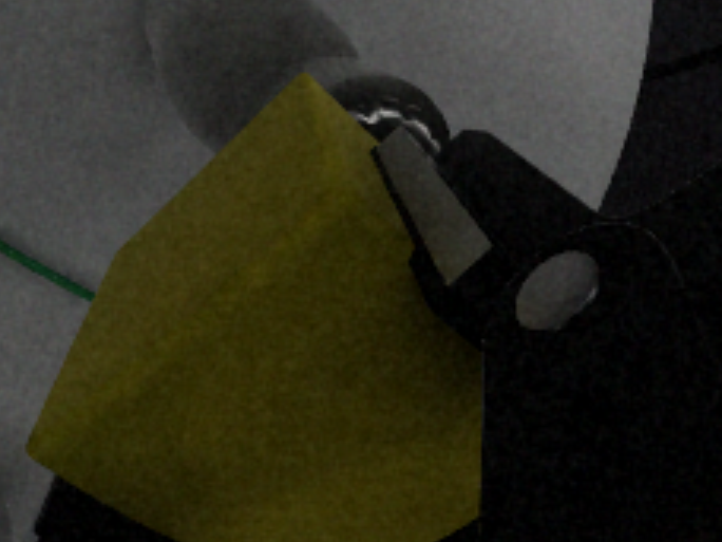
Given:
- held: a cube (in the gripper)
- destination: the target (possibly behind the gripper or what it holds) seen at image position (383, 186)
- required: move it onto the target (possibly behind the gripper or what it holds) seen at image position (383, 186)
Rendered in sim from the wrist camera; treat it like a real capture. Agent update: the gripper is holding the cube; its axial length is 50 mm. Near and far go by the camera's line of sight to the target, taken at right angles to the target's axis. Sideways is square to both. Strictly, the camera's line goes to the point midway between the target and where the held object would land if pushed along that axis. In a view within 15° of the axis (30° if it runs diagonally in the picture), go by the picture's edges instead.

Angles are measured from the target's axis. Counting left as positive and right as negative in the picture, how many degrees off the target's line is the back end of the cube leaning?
10°
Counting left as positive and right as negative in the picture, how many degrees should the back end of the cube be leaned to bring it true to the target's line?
-10°
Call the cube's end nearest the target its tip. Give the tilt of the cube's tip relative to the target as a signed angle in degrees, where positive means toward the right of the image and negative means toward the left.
+10°
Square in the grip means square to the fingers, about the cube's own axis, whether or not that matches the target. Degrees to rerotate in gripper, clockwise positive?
+2°
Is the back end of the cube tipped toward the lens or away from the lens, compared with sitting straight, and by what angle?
Toward the lens, 11°
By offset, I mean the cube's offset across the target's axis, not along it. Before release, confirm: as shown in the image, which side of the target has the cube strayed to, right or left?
Left
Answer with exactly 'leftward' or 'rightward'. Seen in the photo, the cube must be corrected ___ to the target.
rightward
